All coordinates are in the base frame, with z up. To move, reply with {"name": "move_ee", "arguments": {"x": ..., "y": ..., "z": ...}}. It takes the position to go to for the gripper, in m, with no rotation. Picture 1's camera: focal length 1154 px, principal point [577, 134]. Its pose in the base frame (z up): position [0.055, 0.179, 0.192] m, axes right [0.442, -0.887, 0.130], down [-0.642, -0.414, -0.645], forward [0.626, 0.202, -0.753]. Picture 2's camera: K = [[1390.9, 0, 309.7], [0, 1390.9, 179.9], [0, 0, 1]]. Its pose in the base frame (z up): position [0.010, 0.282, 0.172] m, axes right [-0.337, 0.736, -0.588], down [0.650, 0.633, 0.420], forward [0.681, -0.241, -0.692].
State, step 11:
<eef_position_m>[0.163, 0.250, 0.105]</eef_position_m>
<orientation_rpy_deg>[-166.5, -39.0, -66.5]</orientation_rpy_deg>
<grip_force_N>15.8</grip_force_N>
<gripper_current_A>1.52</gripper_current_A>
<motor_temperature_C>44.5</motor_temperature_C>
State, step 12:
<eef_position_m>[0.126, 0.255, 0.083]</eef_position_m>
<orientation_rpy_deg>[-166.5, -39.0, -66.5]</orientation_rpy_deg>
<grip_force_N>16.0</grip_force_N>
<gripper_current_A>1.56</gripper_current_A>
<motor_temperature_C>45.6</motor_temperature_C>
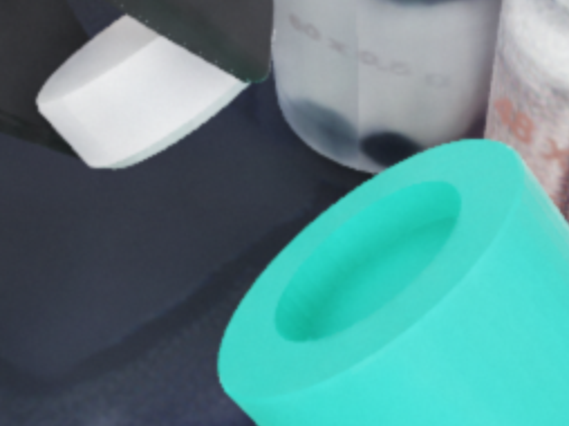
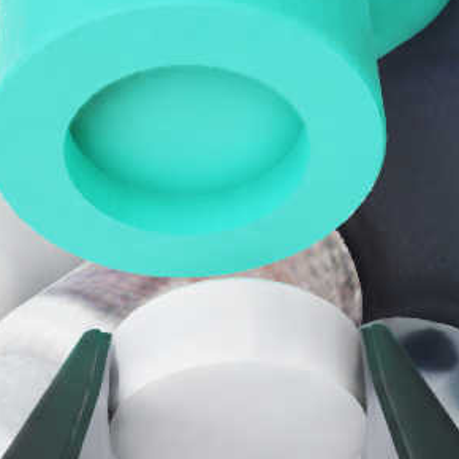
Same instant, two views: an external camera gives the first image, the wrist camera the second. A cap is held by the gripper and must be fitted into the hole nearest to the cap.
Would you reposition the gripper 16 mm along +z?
{"name": "move_ee", "arguments": {"x": 0.126, "y": 0.255, "z": 0.099}}
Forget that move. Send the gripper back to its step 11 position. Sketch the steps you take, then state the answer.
Now at [0.126, 0.255, 0.083]
Move by [0.037, -0.005, 0.022]
x: 0.126 + 0.037 = 0.163
y: 0.255 - 0.005 = 0.250
z: 0.083 + 0.022 = 0.105
Answer: {"name": "move_ee", "arguments": {"x": 0.163, "y": 0.250, "z": 0.105}}
